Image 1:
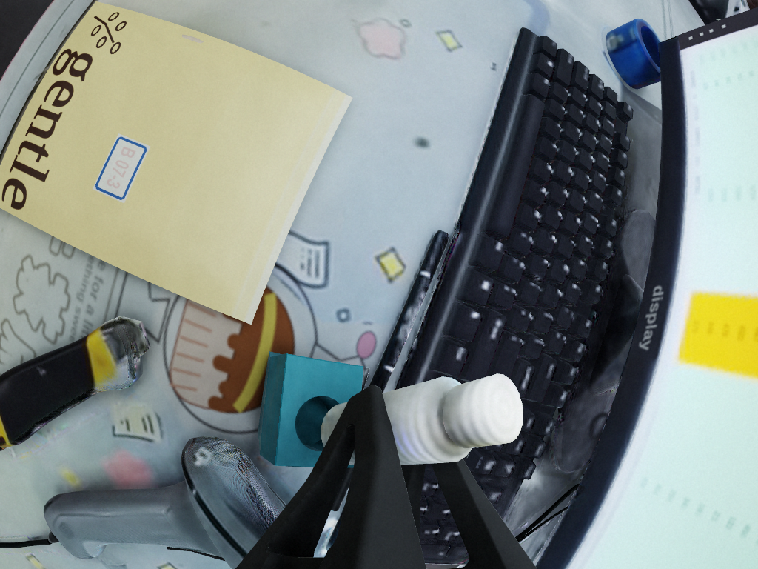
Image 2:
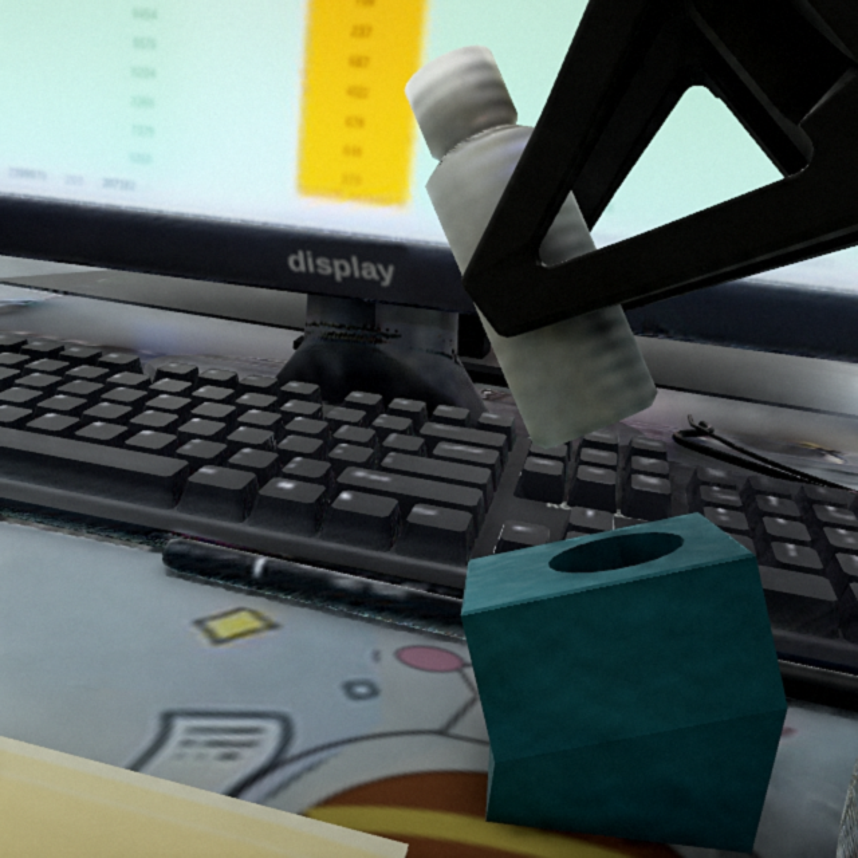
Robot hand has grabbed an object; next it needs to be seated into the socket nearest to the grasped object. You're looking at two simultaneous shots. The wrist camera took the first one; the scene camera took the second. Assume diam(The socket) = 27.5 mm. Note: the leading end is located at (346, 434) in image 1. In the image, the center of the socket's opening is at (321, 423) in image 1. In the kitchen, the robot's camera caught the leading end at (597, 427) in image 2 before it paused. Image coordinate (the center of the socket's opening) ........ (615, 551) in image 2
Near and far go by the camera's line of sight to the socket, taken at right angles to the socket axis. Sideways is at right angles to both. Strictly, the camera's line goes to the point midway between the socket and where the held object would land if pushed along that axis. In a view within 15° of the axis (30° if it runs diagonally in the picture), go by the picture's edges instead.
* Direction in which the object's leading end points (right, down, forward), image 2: [0.38, 0.92, -0.03]
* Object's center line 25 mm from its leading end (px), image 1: (382, 429)
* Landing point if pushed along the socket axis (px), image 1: (322, 428)
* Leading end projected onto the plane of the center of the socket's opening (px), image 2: (624, 549)
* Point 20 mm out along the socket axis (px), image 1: (340, 428)
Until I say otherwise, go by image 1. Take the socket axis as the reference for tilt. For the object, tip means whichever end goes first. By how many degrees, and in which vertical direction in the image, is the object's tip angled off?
11° down
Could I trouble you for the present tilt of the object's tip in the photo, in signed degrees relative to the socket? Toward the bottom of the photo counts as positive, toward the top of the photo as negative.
+11°
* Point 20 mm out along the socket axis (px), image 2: (594, 456)
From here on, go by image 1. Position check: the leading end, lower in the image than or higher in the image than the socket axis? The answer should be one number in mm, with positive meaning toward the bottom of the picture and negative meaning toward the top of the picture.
2
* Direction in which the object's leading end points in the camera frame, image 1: [-0.60, 0.38, 0.70]
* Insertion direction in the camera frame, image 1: [-0.54, 0.24, 0.81]
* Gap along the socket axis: 26 mm
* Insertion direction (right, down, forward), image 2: [0.22, 0.97, 0.06]
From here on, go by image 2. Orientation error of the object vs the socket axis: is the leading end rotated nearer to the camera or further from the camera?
Nearer
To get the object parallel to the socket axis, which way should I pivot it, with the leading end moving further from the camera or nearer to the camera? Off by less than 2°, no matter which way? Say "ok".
Further
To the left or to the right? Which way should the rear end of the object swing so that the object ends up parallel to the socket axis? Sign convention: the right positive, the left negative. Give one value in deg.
10
